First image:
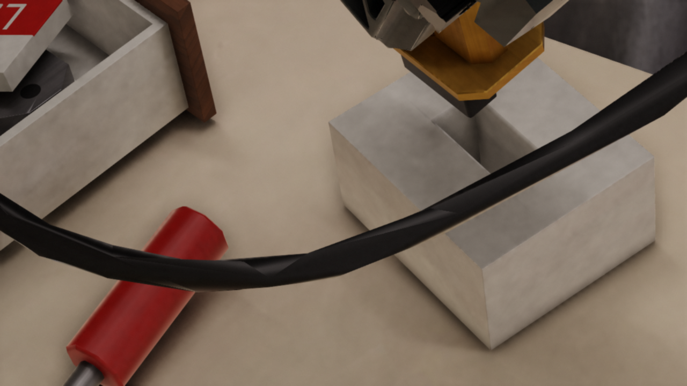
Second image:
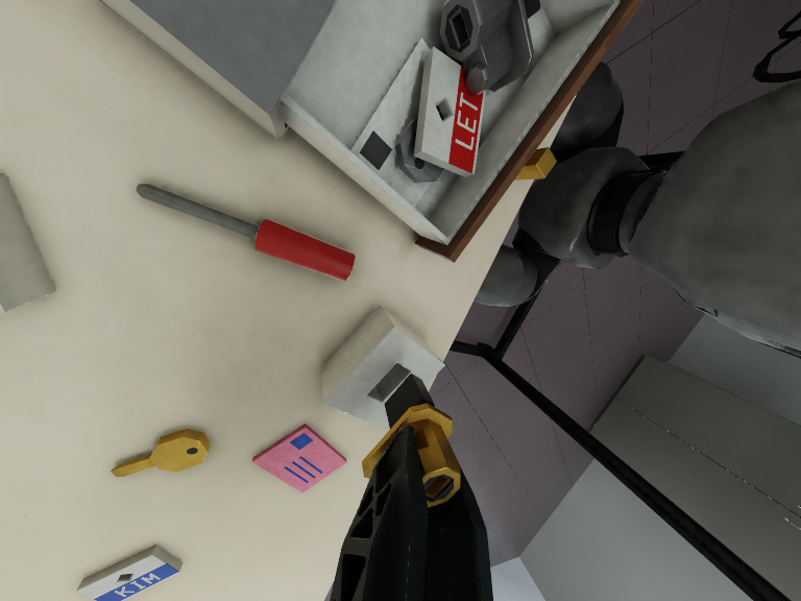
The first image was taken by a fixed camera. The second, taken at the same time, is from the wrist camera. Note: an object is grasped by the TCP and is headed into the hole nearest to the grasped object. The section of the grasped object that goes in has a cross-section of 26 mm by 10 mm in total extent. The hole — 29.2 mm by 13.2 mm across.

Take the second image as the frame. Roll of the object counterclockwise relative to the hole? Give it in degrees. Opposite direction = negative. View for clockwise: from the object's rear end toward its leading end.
4.0
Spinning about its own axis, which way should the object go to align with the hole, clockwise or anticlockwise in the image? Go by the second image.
It should go clockwise.
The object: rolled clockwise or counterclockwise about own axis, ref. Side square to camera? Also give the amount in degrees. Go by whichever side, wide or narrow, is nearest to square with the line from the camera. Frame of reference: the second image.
Counterclockwise, 33.5°
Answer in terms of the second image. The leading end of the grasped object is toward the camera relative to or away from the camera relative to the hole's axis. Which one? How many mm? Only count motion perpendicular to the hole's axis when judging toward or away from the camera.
Toward, 7 mm
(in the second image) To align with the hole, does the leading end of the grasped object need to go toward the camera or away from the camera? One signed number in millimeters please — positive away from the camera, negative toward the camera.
7
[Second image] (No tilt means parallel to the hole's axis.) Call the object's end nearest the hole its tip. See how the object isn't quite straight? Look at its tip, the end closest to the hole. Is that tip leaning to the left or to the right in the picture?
Right
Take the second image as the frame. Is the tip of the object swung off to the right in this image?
Yes.
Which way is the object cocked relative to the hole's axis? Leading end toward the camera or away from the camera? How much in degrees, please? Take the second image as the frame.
Away, 6.7°
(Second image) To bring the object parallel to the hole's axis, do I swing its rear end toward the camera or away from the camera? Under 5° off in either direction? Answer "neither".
Away
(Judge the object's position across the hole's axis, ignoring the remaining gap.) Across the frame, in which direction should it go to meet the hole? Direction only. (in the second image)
left
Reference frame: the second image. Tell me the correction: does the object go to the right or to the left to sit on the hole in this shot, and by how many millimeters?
To the left, 5 millimeters
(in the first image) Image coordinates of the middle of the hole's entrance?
[488, 138]
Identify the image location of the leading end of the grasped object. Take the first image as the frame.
[450, 81]
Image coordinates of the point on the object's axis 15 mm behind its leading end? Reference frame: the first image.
[440, 46]
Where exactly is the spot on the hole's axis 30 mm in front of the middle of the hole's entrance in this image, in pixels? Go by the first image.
[480, 58]
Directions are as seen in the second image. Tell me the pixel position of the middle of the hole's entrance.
[389, 382]
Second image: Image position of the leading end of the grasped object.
[402, 391]
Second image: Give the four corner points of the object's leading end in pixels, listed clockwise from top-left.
[410, 371], [422, 379], [395, 410], [382, 403]
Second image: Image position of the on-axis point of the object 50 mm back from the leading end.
[431, 471]
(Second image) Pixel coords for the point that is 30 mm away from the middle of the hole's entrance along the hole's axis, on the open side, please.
[406, 417]
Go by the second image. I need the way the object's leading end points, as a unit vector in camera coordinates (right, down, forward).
[-0.22, -0.32, 0.92]
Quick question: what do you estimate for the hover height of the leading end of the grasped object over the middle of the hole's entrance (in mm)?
19 mm
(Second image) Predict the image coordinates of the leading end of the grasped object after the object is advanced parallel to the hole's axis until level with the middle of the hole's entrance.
[392, 372]
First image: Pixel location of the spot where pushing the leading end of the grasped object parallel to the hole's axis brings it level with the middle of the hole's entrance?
[456, 130]
